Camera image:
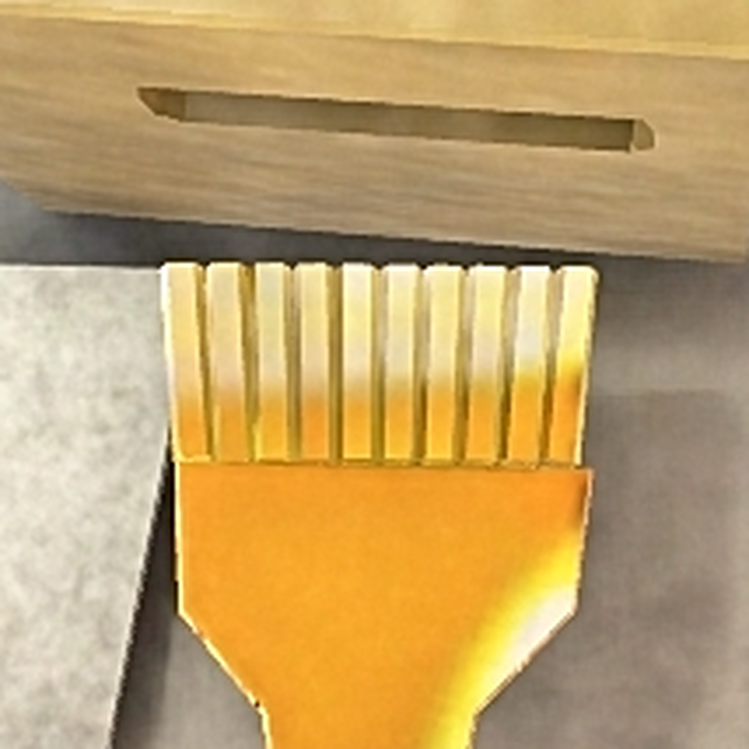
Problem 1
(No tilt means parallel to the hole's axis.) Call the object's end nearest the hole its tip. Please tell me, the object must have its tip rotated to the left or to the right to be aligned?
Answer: To the right.
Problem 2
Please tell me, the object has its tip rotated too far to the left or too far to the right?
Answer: Too far to the left.
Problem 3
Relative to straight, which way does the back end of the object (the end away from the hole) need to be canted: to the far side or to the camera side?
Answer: Far side
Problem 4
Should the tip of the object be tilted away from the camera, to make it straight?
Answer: No
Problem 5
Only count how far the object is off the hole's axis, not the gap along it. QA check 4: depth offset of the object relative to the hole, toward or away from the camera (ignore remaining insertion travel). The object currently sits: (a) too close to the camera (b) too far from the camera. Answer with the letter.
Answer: b
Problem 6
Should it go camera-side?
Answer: Yes.
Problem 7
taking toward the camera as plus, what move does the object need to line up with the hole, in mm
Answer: +9.3 mm
